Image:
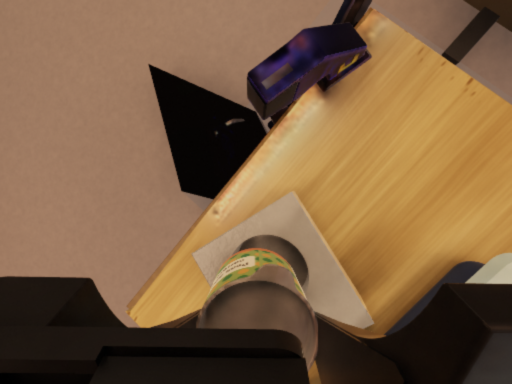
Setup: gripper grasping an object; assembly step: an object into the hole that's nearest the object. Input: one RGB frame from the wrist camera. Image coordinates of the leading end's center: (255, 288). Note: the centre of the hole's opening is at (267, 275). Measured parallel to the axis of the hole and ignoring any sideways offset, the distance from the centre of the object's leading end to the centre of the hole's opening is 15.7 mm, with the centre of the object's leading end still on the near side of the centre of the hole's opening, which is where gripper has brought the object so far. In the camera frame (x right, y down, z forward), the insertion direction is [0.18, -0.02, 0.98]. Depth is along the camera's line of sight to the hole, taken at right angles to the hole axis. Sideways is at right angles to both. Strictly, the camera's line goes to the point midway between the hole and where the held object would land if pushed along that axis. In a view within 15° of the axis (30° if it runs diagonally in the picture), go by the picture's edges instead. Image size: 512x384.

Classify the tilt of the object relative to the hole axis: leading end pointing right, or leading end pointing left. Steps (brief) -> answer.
Leading end at (255, 288)
30 mm back along its center line: (256, 311)
If it were straight, that would be at (246, 308)
The difference has a component of 10.0 px right
At about 1.67 px/mm, that's 10.0 / 1.67 = 6.0 mm
Its tail end leans asin(6.0 / 30) = 12° that way, so its leading end points left
=> left

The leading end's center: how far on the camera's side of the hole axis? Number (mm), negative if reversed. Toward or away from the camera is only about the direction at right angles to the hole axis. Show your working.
Leading end at (255, 288), hole at (267, 275)
Gap along the axis ≈ 15.7 mm
Pushed straight in, it lands at (259, 281)
Its miss has a component of 8.6 px away from the camera
Scale that way ≈ 1.24 px/mm
Offset = 8.6 / 1.24 = 6.9 mm
=> -6.9

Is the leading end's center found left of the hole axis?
yes

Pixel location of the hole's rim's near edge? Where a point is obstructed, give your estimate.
(283, 238)

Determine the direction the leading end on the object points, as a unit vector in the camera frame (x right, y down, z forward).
[-0.01, -0.07, 1.00]
